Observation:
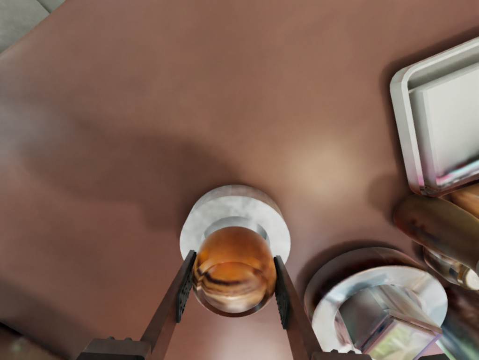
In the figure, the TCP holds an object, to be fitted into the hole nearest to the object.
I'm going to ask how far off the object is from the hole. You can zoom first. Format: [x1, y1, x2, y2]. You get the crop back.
[150, 180, 320, 350]
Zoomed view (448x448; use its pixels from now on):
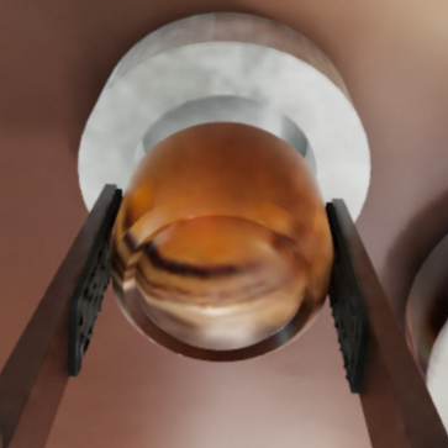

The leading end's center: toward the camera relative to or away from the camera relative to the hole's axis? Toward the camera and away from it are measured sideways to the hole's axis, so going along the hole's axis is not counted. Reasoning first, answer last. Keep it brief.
Leading end at (224, 198), hole at (224, 177)
Gap along the axis ≈ 20.2 mm
Pushed straight in, it lands at (225, 163)
Its miss has a component of 13.6 px toward the camera
Scale that way ≈ 2.18 px/mm
Offset = 13.6 / 2.18 = 6.2 mm
Answer: toward

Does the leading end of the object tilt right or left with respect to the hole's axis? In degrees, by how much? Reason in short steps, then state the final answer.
Leading end at (224, 198)
30 mm back along its center line: (220, 266)
If it were straight, that would be at (222, 266)
The difference has a component of 1.7 px left
At about 3.36 px/mm, that's 1.7 / 3.36 = 0.5 mm
Its rear end leans asin(0.5 / 30) = 1° that way, so its leading end points right
Answer: right, 1°
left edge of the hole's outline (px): (131, 175)
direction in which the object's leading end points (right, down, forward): [0.01, -0.32, 0.95]
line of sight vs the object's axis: 39°
